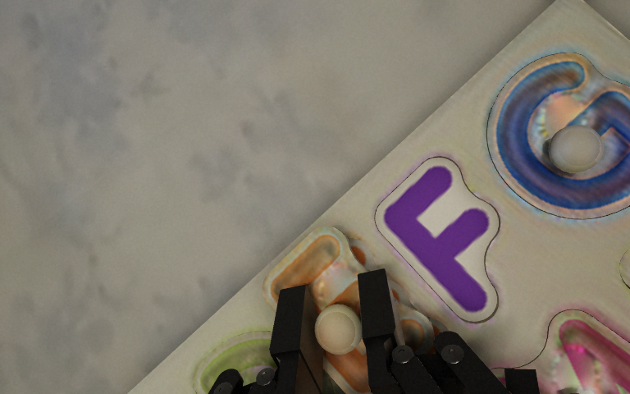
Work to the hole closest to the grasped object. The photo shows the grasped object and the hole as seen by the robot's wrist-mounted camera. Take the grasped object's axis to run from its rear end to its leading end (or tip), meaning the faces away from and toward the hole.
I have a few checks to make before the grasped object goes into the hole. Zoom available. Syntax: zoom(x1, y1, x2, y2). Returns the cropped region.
zoom(190, 34, 550, 394)
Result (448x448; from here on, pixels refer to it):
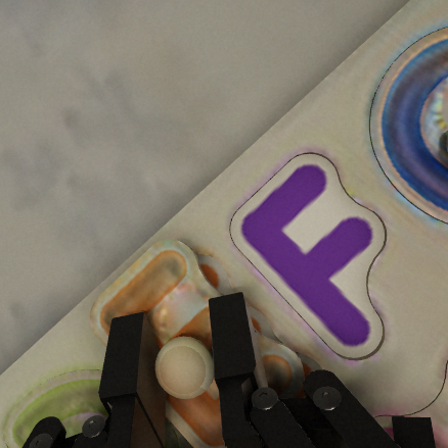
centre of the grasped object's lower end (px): (193, 343)
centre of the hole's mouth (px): (220, 354)
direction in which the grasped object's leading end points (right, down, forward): [0.22, 0.11, 0.97]
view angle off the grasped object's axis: 12°

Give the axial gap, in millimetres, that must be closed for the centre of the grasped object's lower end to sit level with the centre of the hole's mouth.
Hard to tell when looking along the axis: roughly 0 to 14 mm. A side view would help.
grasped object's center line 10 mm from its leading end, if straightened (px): (186, 352)
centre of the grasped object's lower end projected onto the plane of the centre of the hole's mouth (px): (199, 336)

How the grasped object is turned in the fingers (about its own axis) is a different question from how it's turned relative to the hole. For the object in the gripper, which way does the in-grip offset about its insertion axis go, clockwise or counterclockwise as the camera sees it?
counterclockwise

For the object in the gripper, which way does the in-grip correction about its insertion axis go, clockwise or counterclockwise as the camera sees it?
clockwise

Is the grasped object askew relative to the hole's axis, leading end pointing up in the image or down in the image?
down

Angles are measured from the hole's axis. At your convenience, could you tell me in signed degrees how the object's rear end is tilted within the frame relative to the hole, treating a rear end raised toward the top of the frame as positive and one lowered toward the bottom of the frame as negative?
+3°

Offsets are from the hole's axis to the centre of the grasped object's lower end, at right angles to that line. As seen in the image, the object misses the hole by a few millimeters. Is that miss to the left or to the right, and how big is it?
To the left, 5.3 mm

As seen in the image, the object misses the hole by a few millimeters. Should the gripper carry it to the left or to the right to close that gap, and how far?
To the right, 5.3 mm

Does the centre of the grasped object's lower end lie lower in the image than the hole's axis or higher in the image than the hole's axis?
higher

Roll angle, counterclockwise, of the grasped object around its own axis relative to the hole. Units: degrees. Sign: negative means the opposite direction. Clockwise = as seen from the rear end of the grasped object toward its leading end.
1
